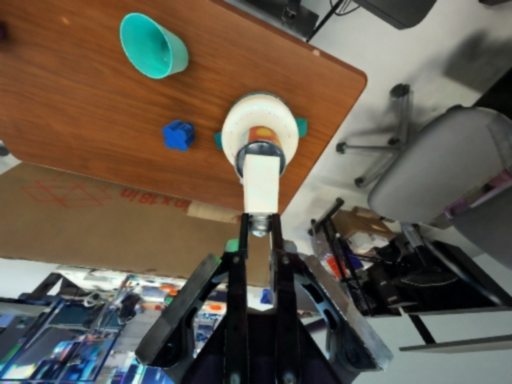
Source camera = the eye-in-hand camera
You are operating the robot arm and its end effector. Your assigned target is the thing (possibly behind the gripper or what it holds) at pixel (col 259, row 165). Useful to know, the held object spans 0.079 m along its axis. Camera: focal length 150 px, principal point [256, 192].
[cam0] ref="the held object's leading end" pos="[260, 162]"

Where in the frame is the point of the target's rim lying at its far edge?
[260, 184]
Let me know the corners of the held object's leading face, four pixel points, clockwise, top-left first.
[246, 153], [280, 156], [271, 170], [242, 168]
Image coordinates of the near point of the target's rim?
[259, 142]
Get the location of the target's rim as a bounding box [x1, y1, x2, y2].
[236, 143, 283, 184]
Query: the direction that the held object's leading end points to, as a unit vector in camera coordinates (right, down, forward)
[0.00, -0.96, 0.27]
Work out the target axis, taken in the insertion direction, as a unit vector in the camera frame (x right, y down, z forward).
[0.01, -0.64, 0.77]
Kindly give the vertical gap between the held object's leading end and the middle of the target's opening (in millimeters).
13.7
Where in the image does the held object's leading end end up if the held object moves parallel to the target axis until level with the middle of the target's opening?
[259, 157]
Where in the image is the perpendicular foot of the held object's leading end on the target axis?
[260, 171]
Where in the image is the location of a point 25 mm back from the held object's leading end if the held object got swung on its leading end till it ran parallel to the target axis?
[260, 174]
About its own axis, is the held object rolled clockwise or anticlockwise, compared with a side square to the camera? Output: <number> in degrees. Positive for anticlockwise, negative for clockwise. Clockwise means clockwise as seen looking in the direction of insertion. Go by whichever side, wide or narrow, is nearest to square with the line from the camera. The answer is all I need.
-12
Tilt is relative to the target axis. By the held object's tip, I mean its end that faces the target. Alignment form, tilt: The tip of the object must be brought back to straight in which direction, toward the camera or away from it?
The tip must be brought back 35° away from the camera.
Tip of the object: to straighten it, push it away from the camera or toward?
Away
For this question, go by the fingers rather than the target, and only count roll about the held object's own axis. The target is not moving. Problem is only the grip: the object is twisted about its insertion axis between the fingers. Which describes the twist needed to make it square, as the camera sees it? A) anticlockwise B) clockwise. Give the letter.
A
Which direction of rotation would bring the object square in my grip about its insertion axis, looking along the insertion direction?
Counterclockwise
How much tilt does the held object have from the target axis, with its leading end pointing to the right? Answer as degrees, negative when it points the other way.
1
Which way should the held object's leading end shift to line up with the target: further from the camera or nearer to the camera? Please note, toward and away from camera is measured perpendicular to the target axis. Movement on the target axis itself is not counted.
Further
